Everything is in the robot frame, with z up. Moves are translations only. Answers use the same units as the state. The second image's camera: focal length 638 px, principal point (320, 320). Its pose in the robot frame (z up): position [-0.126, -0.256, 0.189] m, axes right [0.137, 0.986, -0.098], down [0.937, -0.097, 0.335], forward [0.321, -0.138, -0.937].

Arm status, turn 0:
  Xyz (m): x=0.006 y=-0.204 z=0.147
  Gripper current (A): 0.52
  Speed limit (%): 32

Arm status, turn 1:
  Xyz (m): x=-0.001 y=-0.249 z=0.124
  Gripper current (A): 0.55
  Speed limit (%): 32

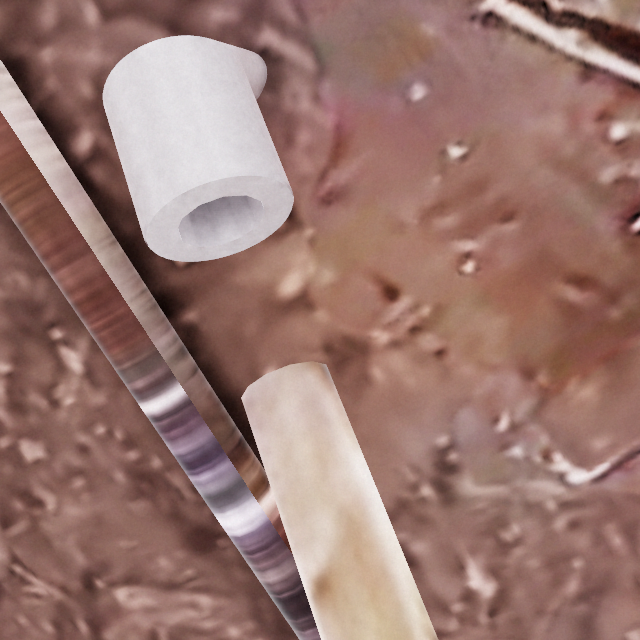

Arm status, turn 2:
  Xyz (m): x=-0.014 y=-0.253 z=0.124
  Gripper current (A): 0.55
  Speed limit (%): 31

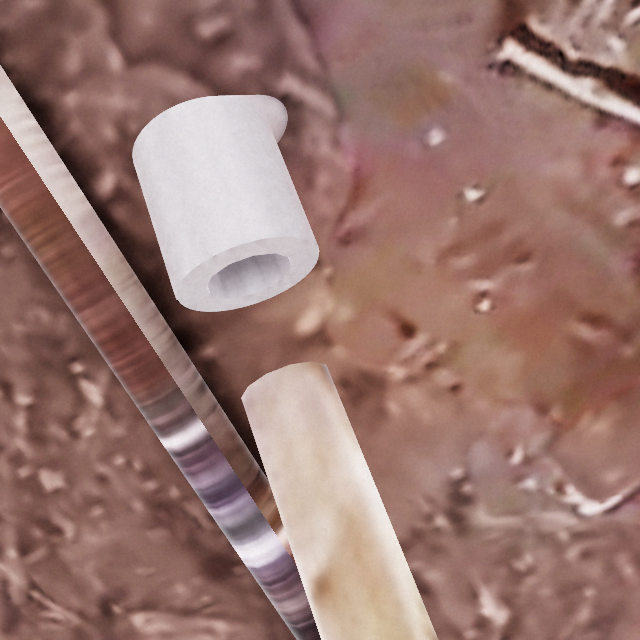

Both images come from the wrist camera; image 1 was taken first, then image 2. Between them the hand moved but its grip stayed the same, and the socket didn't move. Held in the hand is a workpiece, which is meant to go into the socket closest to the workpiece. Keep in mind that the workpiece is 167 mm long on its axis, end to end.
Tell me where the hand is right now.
x=-0.014 y=-0.253 z=0.124
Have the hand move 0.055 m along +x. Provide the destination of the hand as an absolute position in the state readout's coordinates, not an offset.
x=0.041 y=-0.253 z=0.124
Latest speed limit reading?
31%
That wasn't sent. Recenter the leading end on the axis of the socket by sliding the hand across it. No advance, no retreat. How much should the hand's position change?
x=0.003 y=0.000 z=-0.004
